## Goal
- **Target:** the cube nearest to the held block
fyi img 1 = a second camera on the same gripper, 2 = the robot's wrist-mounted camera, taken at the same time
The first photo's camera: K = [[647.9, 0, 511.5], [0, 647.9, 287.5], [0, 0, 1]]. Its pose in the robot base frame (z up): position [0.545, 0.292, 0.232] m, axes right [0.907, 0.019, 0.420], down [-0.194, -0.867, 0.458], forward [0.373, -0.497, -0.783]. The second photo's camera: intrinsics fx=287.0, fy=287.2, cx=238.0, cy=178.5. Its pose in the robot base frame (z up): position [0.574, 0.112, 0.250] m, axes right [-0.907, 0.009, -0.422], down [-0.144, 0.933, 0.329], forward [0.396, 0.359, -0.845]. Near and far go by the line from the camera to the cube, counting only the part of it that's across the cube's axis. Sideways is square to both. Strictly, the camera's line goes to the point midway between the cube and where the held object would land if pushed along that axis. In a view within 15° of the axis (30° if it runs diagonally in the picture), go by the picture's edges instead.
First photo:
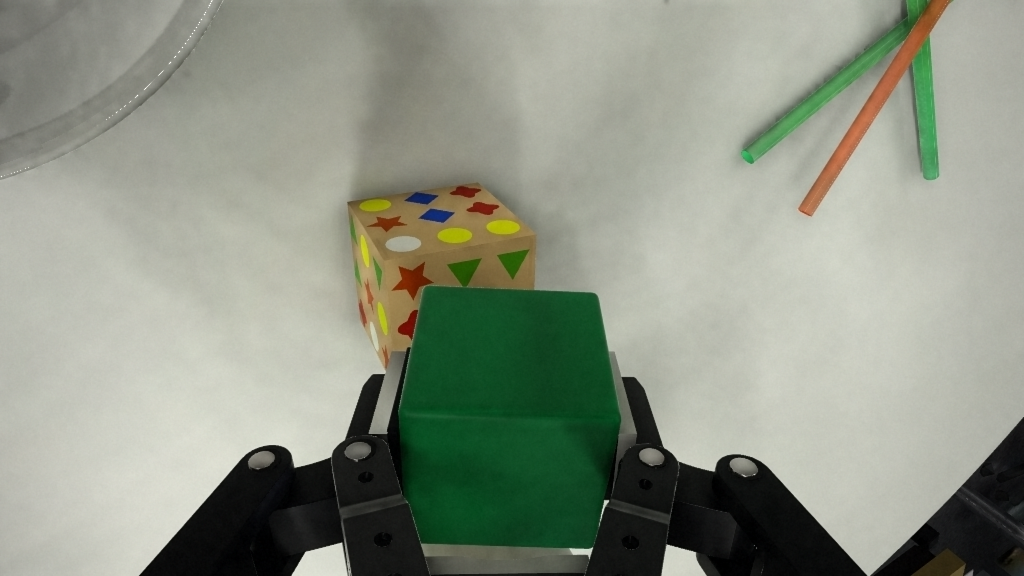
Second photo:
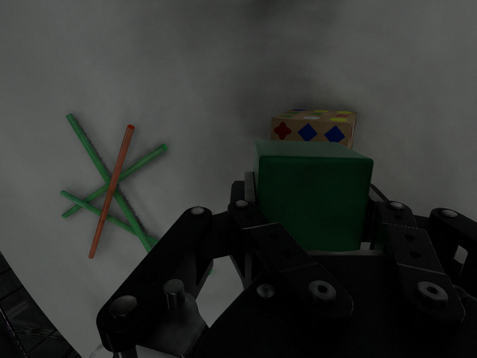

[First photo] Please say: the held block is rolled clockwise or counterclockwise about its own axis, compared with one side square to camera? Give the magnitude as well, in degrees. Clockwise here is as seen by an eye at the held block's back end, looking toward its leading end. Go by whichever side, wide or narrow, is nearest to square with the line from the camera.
clockwise, 2.4 degrees

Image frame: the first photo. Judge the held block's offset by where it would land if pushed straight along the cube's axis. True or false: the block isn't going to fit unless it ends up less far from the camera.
False

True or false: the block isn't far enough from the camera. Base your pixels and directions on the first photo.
True

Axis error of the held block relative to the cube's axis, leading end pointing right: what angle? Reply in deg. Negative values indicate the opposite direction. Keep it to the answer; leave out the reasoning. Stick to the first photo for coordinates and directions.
23.9

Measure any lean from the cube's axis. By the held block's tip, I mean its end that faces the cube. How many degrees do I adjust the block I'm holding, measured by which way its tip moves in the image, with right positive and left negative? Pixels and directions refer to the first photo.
-23.9°

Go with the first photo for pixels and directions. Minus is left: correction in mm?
-3 mm

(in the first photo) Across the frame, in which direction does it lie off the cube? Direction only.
right

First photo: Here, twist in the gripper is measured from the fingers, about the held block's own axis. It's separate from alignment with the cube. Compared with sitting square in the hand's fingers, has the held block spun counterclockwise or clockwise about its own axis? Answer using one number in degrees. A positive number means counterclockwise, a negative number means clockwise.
-1.4
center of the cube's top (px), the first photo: (466, 316)
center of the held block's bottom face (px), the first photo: (506, 353)
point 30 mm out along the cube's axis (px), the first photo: (501, 363)
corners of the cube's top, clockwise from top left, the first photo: (383, 261), (538, 233), (533, 360), (395, 396)
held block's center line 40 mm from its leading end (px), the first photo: (505, 456)
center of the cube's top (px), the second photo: (306, 158)
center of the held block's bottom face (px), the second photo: (292, 180)
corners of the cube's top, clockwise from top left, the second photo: (270, 117), (351, 122), (341, 199), (268, 187)
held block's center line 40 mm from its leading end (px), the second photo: (307, 204)
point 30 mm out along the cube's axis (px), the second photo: (295, 171)
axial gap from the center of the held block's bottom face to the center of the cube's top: 33 mm
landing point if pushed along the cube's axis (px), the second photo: (304, 165)
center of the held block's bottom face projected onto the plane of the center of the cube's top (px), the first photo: (467, 302)
